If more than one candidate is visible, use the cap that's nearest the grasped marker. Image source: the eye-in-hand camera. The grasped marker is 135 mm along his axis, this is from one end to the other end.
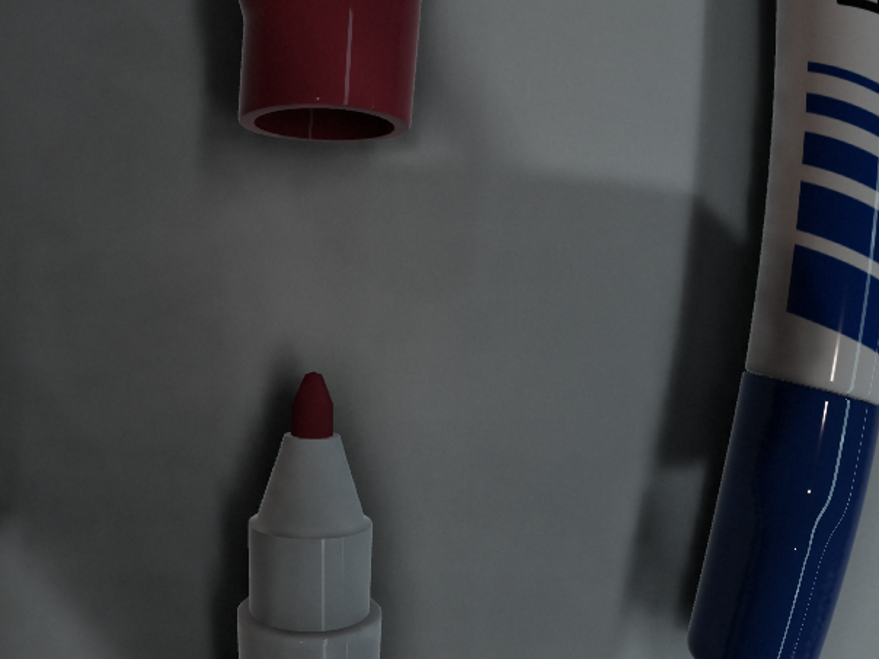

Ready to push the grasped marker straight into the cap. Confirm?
Yes. It's lined up and straight, so push it straight in.
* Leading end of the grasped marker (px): (313, 371)
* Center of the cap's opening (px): (324, 125)
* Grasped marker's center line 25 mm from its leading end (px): (309, 620)
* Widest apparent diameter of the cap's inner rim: 140 px
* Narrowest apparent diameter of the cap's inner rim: 31 px
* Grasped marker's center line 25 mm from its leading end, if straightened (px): (304, 620)
